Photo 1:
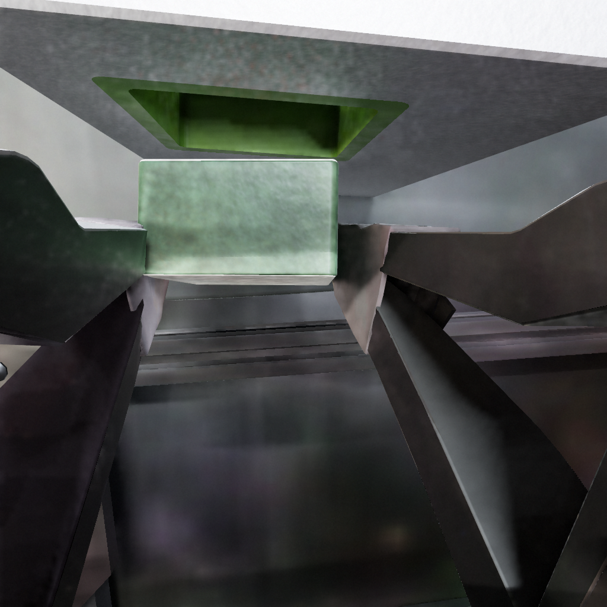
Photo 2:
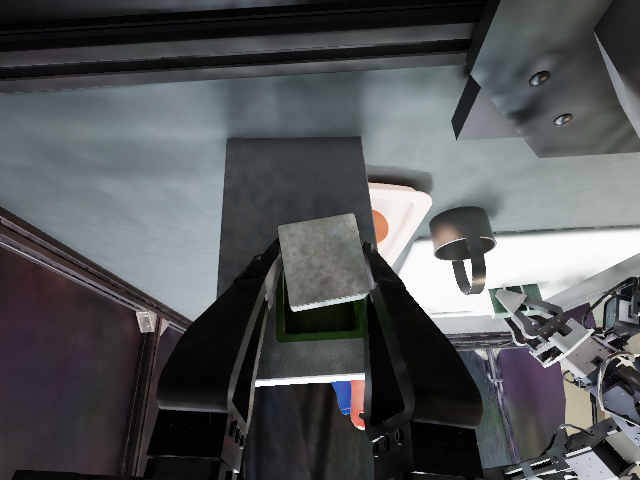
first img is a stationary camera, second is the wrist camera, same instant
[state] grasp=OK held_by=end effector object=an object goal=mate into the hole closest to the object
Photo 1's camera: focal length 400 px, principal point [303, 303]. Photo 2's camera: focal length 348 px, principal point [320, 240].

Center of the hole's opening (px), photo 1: [258, 132]
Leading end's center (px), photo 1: [252, 186]
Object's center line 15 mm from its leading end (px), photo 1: [252, 253]
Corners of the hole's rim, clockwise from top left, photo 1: [124, 87], [380, 109], [336, 157], [180, 147]
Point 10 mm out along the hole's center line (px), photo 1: [257, 185]
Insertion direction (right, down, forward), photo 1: [0.05, -0.99, -0.16]
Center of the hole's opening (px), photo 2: [319, 293]
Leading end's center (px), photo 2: [321, 267]
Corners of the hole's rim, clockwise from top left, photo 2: [282, 260], [352, 257], [360, 330], [283, 334]
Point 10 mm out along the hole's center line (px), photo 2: [320, 287]
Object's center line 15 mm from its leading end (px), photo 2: [322, 261]
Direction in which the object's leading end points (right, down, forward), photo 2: [-0.03, 0.28, 0.96]
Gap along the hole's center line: 9.1 mm
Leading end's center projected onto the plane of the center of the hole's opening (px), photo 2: [320, 274]
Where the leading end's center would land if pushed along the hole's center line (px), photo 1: [253, 144]
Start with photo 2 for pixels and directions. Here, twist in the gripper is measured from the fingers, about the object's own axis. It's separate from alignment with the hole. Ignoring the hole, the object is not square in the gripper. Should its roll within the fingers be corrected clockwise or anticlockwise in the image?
Clockwise
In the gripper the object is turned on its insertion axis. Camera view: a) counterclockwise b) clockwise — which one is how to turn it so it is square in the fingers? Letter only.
b
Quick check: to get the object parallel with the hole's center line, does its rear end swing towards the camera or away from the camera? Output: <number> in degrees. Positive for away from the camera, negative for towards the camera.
9
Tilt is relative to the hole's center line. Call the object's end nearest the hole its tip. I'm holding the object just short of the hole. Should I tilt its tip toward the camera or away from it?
Toward the camera.
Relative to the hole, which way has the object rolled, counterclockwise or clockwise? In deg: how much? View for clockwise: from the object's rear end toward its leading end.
7° counterclockwise
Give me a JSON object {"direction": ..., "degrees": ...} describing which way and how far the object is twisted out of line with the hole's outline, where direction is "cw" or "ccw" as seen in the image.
{"direction": "ccw", "degrees": 7}
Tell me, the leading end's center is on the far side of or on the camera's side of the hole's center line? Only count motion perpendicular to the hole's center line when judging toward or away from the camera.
Far side
